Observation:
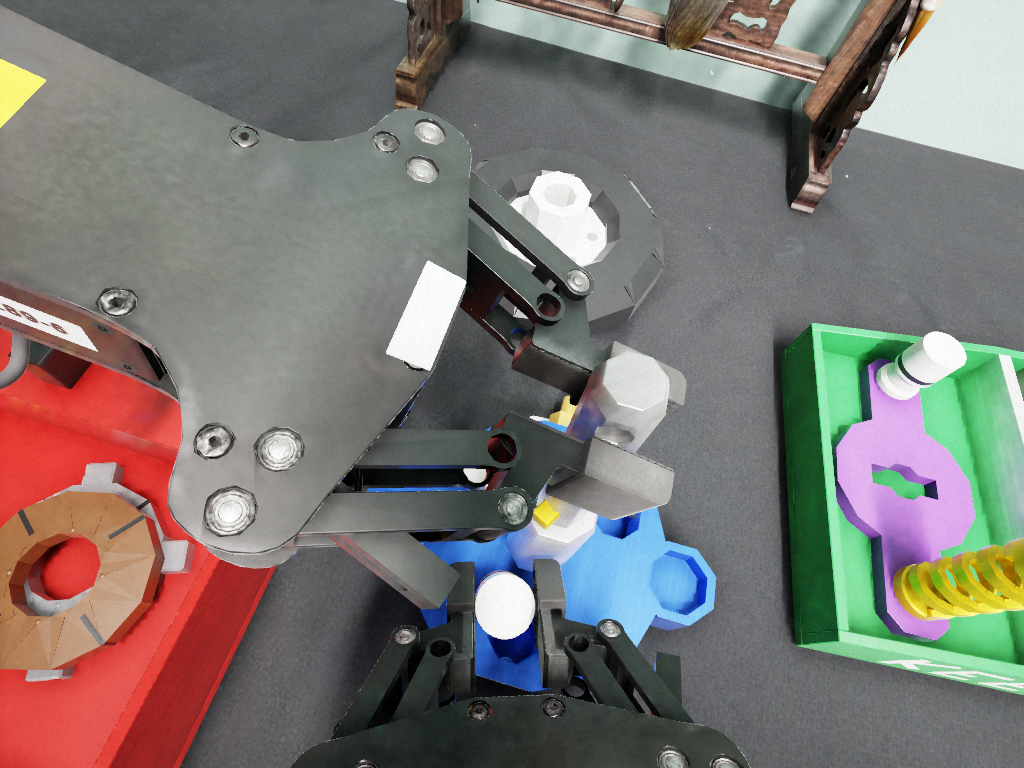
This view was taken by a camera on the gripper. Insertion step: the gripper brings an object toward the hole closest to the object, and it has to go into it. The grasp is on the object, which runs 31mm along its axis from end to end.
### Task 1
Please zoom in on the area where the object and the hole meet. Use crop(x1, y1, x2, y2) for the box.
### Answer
crop(410, 490, 600, 680)
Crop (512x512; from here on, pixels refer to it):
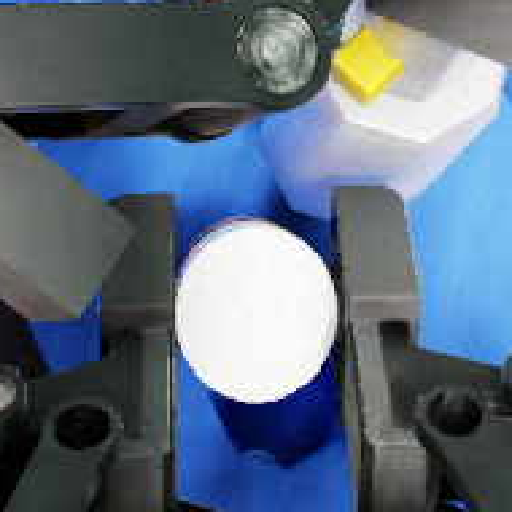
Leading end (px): (244, 290)
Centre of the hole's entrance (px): (285, 384)
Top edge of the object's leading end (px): (246, 216)
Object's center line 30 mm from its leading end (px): (256, 312)
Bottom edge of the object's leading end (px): (243, 365)
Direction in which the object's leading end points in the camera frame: [-0.06, 0.29, 0.96]
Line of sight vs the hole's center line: 7°
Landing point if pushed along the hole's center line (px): (241, 295)
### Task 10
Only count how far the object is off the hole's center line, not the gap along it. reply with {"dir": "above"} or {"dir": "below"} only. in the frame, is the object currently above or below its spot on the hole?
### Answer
{"dir": "above"}
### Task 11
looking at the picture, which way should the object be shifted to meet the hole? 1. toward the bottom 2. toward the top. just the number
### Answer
1
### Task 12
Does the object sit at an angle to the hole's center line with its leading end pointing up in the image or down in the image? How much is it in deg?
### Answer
Up, 11°
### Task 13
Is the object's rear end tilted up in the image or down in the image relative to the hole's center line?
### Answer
Down
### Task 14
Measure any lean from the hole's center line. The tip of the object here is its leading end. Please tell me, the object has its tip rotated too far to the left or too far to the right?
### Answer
Too far to the right.
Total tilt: 11°
